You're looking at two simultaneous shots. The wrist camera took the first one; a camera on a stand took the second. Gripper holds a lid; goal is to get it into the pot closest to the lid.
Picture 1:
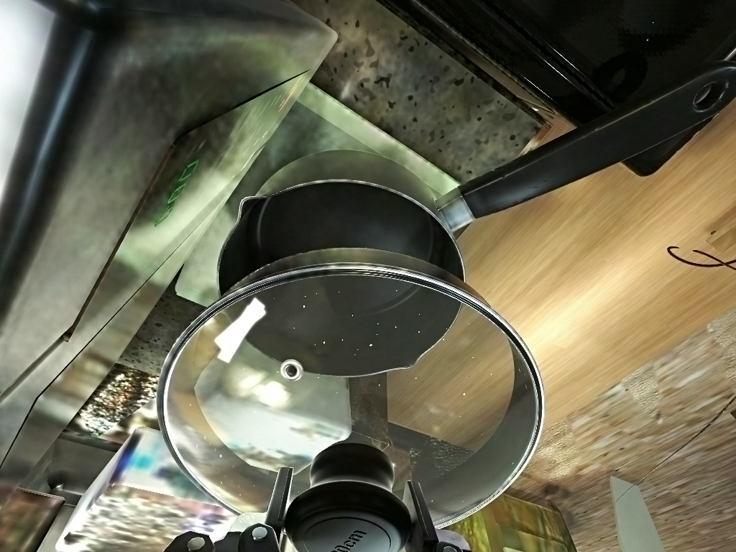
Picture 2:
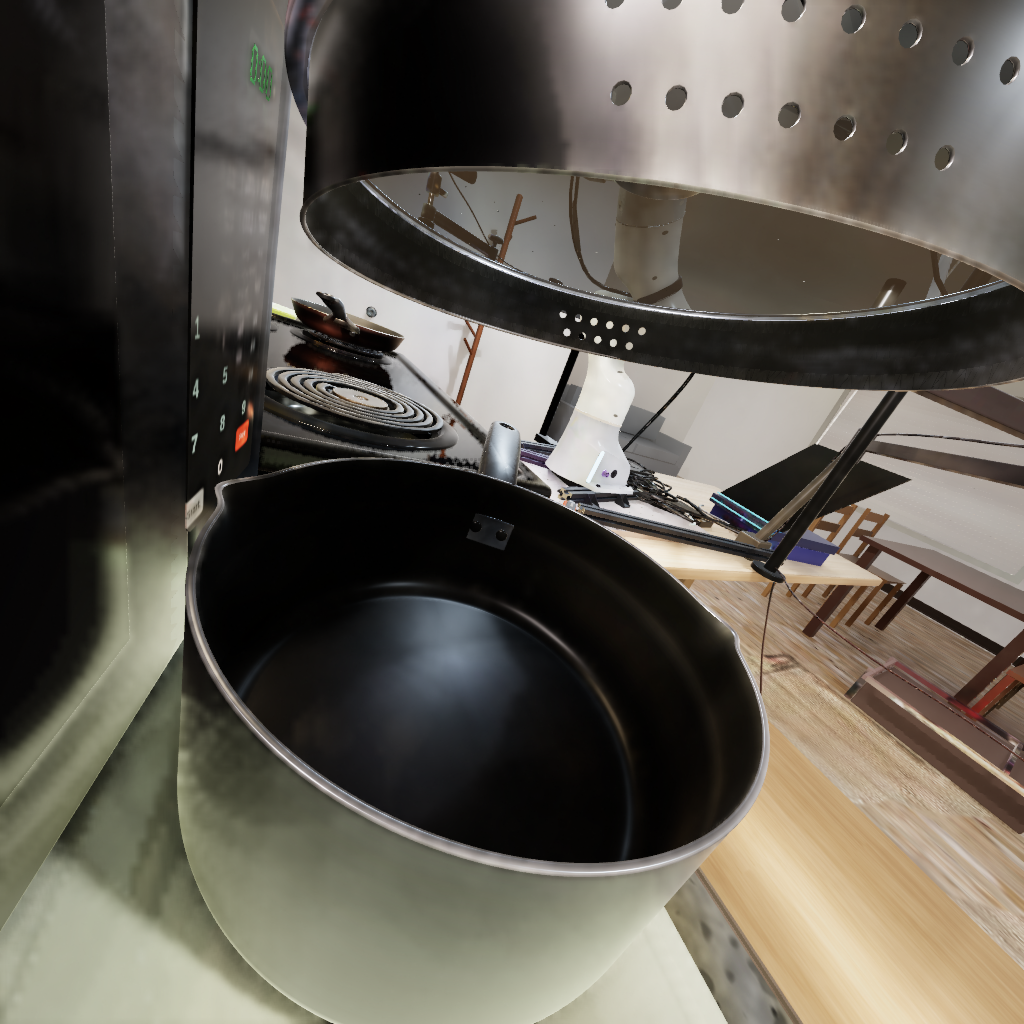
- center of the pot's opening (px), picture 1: [343, 297]
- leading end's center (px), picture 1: [354, 394]
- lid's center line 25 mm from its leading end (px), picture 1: [353, 428]
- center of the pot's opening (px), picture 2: [508, 565]
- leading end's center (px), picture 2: [621, 331]
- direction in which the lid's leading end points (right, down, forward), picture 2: [-0.21, 0.93, 0.30]
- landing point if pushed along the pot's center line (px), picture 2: [524, 559]
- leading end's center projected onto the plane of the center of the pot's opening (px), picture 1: [357, 298]

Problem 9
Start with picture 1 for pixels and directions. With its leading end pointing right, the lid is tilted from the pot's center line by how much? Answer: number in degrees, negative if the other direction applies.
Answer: +1

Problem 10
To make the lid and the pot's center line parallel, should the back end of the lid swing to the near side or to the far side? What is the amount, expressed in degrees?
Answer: far side, 9 deg

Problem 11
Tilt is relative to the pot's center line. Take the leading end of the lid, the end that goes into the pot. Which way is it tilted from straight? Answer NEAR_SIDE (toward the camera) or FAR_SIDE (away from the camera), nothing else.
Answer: FAR_SIDE
